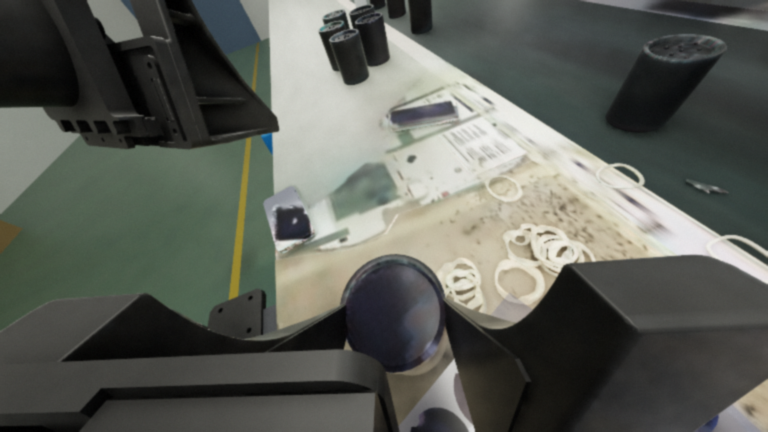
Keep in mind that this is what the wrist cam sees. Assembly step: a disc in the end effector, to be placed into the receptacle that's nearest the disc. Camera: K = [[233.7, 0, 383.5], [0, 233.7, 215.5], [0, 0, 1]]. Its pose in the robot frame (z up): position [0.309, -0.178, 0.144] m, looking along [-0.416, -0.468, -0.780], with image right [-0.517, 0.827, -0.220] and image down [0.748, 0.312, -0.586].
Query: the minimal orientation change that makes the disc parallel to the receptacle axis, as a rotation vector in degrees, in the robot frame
[0, -1, 0]
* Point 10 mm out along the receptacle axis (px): (387, 297)
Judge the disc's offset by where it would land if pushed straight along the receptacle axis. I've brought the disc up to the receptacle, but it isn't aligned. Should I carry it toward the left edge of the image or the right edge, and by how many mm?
The left edge, 4.9 mm
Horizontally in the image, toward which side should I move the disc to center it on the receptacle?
The left.
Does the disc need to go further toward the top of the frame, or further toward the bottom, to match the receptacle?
Further toward the top
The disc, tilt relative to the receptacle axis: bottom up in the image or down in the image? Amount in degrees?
1° up
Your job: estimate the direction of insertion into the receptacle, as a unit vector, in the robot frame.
[0.00, 0.00, -1.00]
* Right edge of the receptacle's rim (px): (438, 299)
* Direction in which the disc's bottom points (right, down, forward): [0.23, 0.57, 0.79]
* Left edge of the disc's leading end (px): (349, 318)
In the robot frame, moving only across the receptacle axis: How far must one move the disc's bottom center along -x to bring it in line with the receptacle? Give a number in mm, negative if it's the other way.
6.3
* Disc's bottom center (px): (395, 315)
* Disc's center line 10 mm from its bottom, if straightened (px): (392, 310)
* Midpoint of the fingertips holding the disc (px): (392, 306)
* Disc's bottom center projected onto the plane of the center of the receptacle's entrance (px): (398, 318)
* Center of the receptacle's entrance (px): (390, 302)
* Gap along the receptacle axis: 8.6 mm
